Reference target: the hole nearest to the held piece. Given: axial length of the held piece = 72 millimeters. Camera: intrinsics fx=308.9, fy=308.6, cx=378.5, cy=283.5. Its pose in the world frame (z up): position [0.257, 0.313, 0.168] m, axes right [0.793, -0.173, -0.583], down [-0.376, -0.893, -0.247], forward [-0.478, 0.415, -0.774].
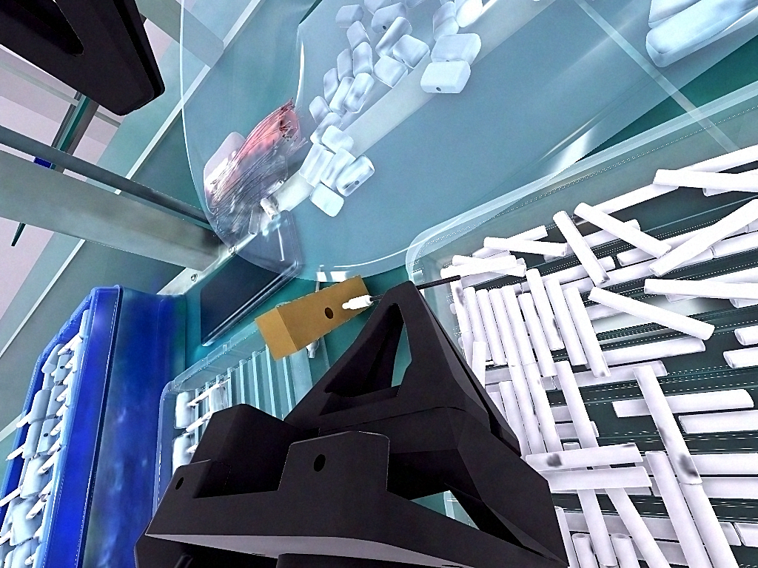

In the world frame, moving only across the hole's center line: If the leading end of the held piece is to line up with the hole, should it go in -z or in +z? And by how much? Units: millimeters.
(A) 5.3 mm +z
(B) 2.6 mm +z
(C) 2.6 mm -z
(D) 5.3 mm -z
A
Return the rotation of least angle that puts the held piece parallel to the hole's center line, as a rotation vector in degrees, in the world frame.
[0, 5, 11]
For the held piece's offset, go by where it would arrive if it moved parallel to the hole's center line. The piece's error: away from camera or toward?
Away from the camera.
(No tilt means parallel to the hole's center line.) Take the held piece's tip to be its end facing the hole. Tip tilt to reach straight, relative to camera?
10° toward the camera.
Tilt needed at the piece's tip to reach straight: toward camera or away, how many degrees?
Toward, 10°
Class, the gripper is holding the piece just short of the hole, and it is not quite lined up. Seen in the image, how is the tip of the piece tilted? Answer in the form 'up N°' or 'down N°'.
up 8°
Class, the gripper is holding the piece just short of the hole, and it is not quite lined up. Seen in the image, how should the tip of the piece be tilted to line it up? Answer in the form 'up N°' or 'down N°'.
down 8°
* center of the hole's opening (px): (329, 313)
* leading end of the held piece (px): (343, 306)
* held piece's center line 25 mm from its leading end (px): (377, 298)
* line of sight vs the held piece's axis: 45 deg
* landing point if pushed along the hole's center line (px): (335, 310)
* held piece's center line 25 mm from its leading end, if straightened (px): (378, 290)
